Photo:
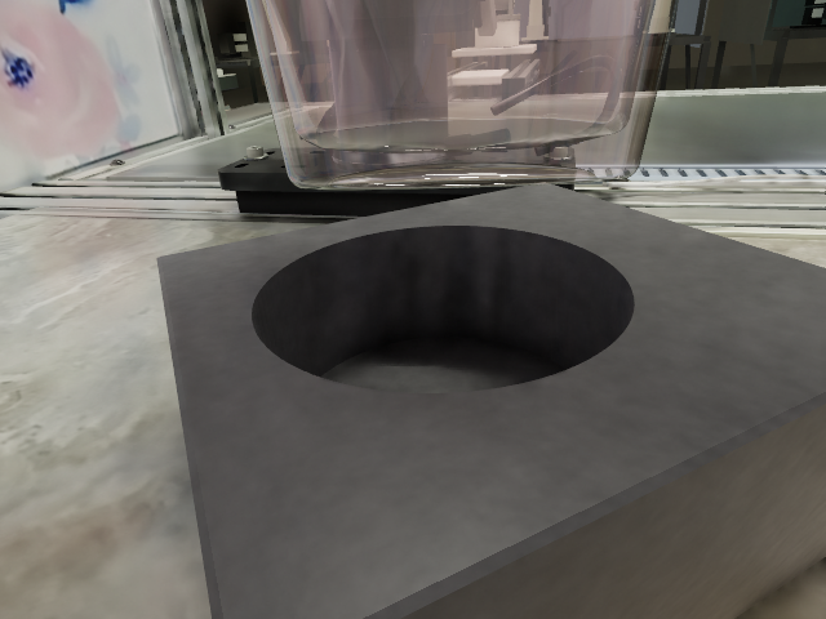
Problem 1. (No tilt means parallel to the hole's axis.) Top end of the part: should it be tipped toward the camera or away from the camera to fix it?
toward

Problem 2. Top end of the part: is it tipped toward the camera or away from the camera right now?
away

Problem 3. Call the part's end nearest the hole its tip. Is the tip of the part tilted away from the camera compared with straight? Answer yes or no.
no

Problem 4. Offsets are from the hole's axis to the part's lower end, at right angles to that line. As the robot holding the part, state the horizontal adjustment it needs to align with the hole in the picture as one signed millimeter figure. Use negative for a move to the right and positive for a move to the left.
+4.4 mm
